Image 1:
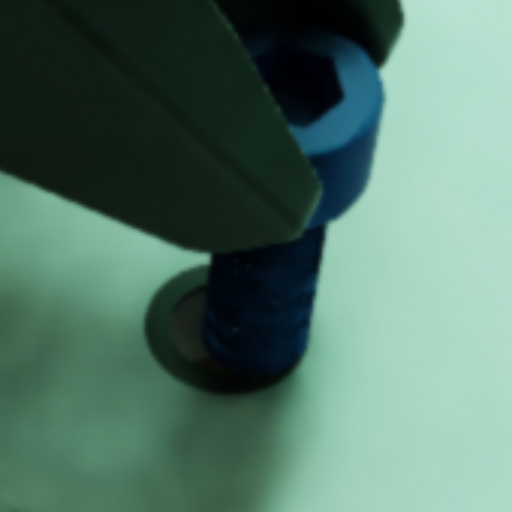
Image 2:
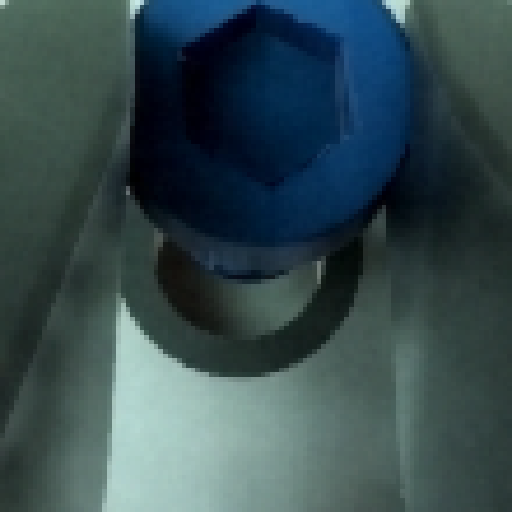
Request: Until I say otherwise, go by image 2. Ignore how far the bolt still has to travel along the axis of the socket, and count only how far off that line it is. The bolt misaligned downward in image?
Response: No
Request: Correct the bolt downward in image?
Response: Yes
